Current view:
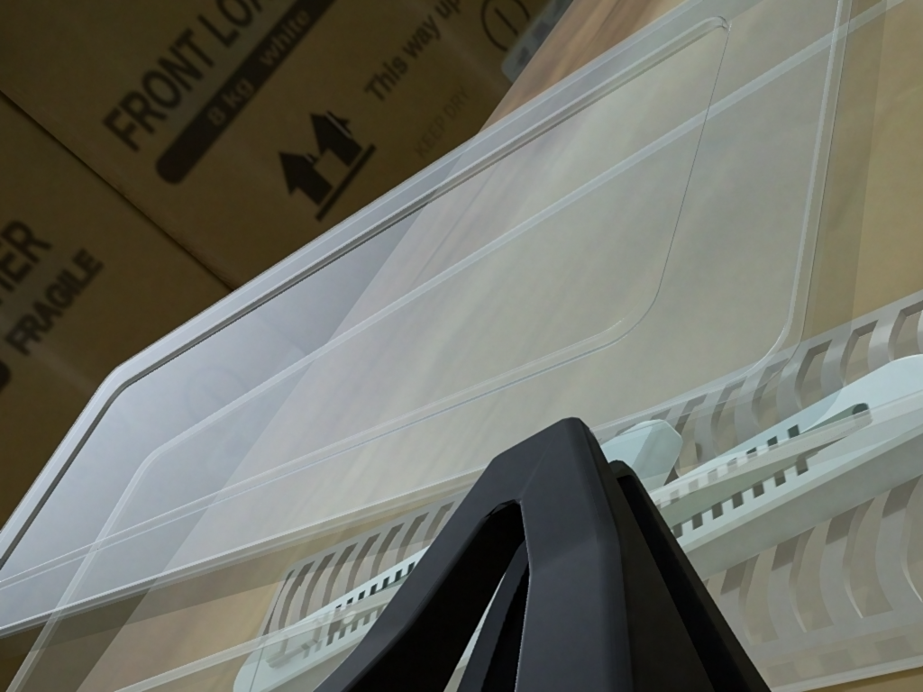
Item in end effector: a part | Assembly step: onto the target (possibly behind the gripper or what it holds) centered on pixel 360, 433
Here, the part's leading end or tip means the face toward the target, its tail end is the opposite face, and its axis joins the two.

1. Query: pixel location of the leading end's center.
x=296, y=394

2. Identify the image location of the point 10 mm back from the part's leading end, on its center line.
x=263, y=367

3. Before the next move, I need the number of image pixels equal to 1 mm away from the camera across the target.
1.6

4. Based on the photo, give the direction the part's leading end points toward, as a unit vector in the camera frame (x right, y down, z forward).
[0.68, 0.62, 0.39]

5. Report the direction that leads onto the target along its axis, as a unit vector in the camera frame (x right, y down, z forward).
[0.68, 0.63, 0.38]

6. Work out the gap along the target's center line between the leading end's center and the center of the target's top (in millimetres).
16 mm

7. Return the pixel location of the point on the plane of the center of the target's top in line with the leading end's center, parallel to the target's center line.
x=345, y=434

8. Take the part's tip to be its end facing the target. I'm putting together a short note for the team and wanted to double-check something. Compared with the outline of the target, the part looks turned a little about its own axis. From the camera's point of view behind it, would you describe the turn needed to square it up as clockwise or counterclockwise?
Counterclockwise

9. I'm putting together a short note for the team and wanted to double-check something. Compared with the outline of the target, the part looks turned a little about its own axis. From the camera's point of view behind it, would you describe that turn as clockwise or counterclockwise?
Clockwise

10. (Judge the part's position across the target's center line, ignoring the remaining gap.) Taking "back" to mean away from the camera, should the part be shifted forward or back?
forward

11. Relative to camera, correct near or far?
Near

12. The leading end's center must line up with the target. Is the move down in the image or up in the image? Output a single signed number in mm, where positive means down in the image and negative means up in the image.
-2

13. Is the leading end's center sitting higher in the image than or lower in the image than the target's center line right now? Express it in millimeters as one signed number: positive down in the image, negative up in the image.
2

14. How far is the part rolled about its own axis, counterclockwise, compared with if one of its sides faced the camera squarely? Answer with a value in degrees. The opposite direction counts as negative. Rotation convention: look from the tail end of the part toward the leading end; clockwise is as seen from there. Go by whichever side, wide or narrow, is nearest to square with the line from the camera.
34.4

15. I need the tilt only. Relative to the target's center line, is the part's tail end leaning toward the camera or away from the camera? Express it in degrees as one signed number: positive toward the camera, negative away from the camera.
0.6

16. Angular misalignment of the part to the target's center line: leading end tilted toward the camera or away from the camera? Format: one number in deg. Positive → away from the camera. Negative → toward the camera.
0.6

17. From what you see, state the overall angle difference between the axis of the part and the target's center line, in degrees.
0.8°
